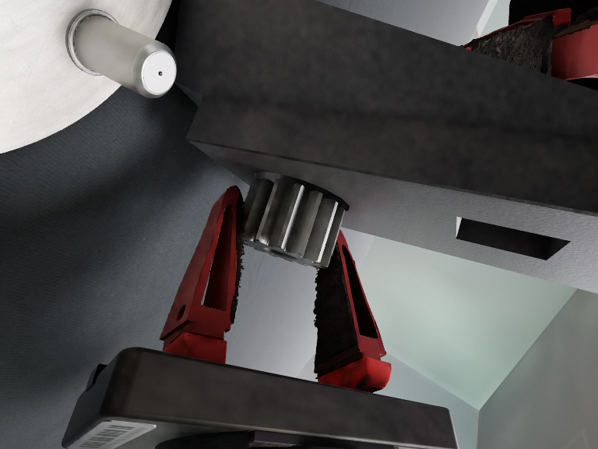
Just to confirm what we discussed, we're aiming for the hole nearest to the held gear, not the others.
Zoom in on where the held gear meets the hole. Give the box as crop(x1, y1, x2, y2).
crop(210, 130, 370, 290)
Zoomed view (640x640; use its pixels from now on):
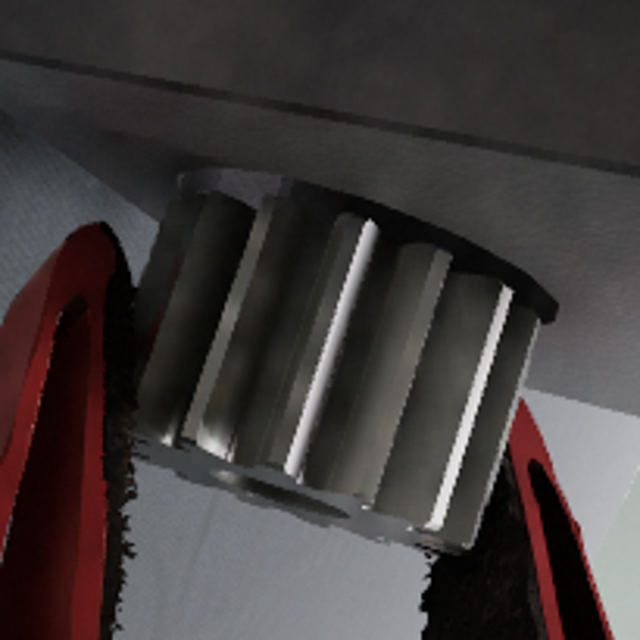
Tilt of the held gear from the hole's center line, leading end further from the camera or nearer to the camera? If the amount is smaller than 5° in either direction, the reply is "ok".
ok
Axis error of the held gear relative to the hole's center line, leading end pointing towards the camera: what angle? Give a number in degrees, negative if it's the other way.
-3
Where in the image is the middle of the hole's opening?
(366, 253)
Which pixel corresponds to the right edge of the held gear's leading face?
(538, 335)
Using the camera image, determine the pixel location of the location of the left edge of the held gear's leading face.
(165, 211)
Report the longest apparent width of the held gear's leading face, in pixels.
393 px
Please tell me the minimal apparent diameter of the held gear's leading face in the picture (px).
102 px
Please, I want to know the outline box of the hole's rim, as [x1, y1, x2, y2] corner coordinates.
[177, 168, 558, 327]
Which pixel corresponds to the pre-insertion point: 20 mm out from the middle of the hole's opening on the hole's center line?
(304, 429)
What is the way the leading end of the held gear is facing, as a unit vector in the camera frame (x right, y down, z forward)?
[0.30, -0.93, 0.19]
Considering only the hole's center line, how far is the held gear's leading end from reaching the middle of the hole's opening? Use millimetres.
2.1 mm
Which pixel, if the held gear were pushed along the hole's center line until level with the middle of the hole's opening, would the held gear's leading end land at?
(359, 255)
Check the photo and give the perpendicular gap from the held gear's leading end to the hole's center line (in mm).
2.2 mm
